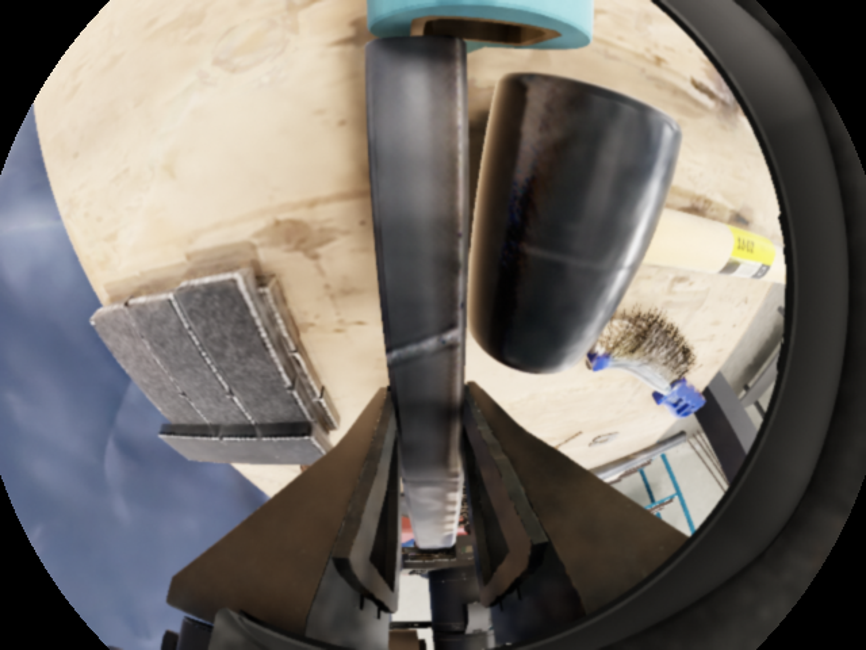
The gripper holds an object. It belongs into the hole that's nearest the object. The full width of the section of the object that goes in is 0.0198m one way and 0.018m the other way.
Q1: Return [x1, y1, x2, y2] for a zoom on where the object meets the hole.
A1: [200, 0, 690, 490]
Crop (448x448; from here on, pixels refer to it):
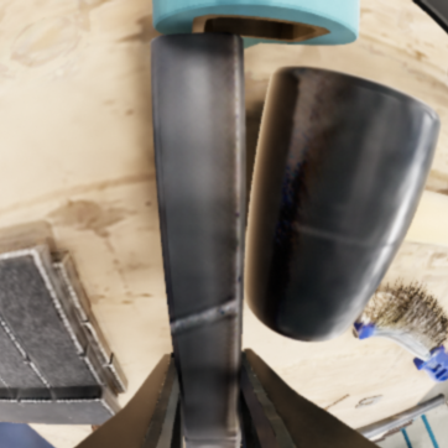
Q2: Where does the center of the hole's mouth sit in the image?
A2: [256, 29]
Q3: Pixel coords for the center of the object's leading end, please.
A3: [196, 43]
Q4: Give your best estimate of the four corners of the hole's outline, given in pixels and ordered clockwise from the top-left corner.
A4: [207, 16], [323, 29], [289, 40], [201, 34]
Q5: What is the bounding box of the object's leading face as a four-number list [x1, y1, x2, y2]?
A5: [150, 30, 242, 55]
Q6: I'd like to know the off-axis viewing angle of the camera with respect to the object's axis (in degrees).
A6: 70°
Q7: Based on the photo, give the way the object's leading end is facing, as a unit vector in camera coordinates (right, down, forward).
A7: [-0.02, -0.86, -0.50]
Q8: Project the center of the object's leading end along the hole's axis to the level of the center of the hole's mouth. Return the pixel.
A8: [196, 29]
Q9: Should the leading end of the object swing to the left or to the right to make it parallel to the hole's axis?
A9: right
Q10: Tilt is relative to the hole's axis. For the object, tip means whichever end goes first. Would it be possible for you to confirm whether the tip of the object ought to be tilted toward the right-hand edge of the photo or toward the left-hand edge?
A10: It ought to be tilted toward the right-hand edge.
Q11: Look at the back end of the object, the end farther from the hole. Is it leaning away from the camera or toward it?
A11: Toward it
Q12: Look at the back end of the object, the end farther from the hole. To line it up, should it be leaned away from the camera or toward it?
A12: Away
